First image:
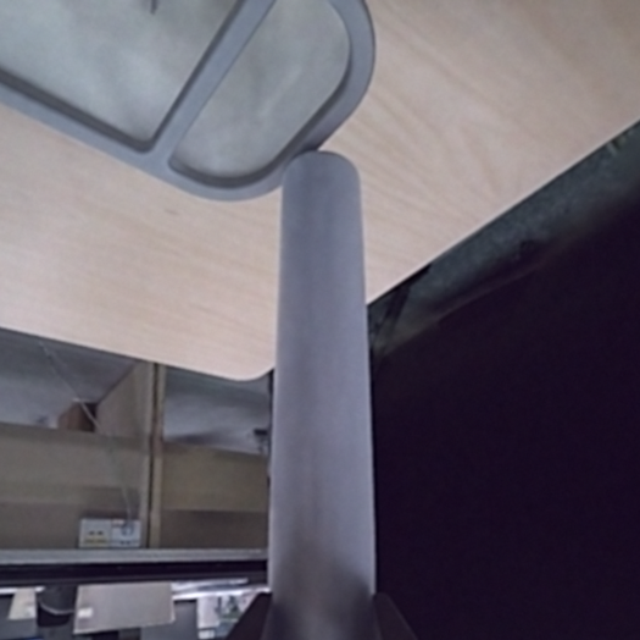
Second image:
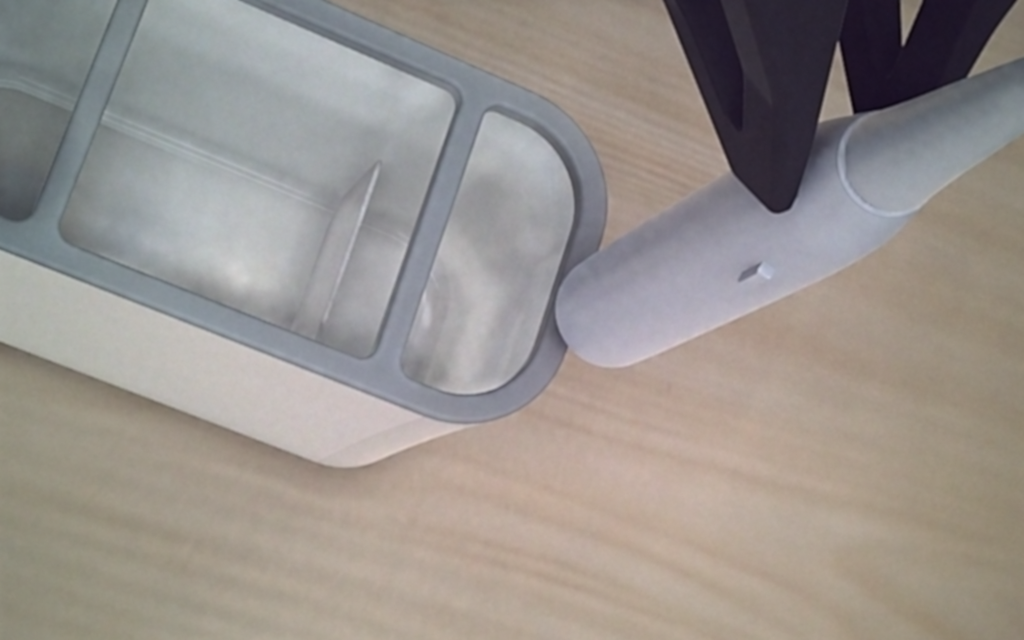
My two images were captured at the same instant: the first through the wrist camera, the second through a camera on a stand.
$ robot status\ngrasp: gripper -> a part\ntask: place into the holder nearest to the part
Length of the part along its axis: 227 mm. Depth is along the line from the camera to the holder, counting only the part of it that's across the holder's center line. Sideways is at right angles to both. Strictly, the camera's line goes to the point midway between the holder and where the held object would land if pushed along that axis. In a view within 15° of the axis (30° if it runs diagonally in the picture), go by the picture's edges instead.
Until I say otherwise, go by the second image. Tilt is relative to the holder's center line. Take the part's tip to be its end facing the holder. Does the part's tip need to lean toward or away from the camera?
It needs to lean toward the camera.
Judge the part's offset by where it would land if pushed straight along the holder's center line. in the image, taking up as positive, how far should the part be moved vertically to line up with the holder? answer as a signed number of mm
+21.6 mm
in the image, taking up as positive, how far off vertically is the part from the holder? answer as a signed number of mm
-21.6 mm
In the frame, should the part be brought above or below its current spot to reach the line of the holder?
Above
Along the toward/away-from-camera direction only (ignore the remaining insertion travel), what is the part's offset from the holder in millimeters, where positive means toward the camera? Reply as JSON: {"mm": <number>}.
{"mm": -12.8}
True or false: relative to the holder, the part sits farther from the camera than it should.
True
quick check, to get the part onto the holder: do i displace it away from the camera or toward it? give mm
toward the camera, 12.8 mm
